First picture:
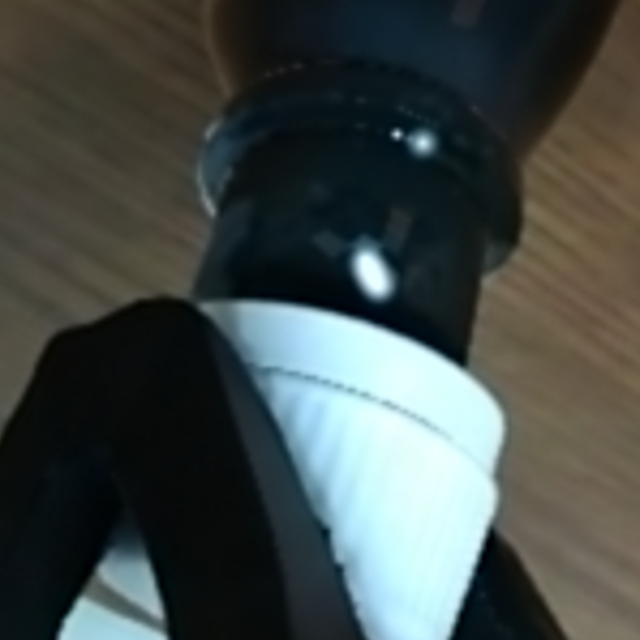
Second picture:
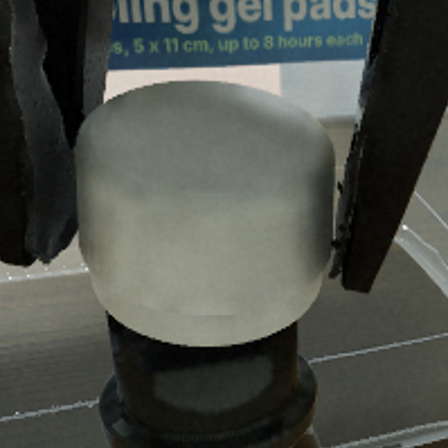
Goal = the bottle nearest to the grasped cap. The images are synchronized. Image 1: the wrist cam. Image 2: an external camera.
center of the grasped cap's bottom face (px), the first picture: [335, 381]
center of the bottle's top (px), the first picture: [324, 343]
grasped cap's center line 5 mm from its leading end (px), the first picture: [318, 435]
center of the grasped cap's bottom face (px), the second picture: [211, 271]
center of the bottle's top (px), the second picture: [204, 299]
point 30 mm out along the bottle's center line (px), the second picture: [186, 81]
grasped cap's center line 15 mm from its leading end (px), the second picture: [211, 178]
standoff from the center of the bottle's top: 4 mm
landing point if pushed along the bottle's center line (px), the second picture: [213, 294]
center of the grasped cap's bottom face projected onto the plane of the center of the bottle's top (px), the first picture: [343, 346]
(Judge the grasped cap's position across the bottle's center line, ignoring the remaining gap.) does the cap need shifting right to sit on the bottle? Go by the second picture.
no
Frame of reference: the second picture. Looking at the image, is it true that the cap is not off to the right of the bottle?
No
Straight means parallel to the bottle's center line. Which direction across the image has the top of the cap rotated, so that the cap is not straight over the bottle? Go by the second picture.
Right
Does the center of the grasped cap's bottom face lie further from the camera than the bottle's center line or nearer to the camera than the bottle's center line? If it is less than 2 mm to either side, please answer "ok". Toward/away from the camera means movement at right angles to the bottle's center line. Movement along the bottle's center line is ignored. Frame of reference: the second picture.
ok
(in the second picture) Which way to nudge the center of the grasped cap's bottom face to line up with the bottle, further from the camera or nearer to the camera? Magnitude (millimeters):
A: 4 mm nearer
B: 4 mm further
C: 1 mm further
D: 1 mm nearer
D
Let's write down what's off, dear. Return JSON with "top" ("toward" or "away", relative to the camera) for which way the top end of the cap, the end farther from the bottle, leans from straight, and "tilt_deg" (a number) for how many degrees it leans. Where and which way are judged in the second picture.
{"top": "toward", "tilt_deg": 10.1}
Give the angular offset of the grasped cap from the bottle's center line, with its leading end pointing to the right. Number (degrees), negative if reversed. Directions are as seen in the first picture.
3.5
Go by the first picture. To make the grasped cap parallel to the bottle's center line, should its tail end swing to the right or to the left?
right
